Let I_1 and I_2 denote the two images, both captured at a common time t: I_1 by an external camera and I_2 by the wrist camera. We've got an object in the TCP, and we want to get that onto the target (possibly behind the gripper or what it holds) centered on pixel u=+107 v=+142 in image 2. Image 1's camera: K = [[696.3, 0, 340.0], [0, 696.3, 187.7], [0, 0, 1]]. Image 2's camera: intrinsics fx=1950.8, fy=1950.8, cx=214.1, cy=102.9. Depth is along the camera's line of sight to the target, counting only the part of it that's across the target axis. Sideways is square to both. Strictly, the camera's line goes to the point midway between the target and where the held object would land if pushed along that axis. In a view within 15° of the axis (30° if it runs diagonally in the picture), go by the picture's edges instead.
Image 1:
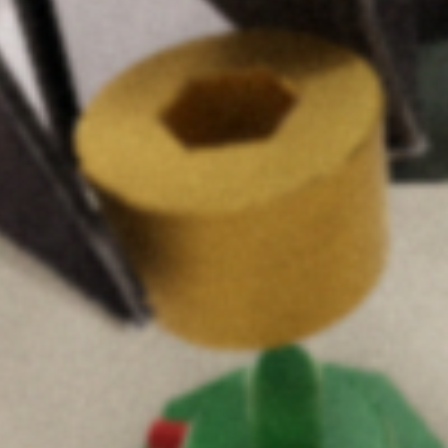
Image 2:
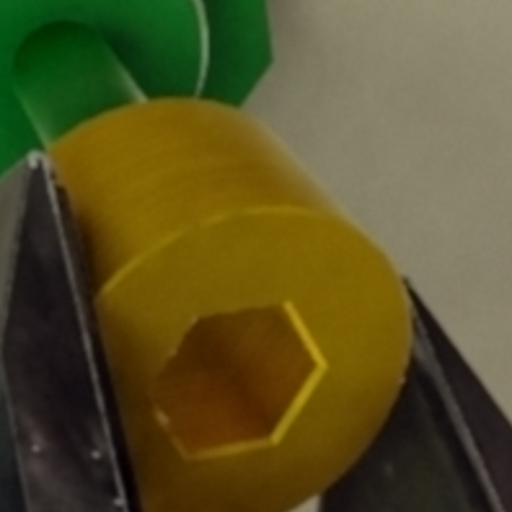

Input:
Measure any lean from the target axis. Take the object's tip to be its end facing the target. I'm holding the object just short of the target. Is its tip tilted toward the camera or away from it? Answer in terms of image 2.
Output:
Toward the camera.

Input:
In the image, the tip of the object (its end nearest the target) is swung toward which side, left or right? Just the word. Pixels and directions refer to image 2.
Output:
left

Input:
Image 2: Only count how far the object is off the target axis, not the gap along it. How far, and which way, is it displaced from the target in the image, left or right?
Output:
2 mm left

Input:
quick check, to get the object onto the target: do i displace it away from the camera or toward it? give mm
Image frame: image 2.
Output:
toward the camera, 2 mm
